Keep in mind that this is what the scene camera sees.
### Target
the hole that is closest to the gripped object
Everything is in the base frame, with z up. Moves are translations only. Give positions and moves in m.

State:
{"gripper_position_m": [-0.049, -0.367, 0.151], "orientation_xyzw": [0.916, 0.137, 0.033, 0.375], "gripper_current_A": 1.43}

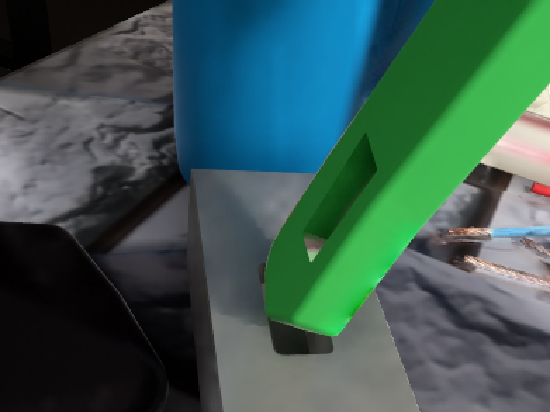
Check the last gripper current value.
1.43 A
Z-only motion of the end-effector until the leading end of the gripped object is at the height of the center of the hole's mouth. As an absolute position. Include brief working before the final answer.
Now at [-0.049, -0.367, 0.151]
Move by [0.000, 0.000, -0.003]
x: -0.049 + 0.000 = -0.049
y: -0.367 + 0.000 = -0.367
z: 0.151 - 0.003 = 0.148
Final answer: [-0.049, -0.367, 0.148]
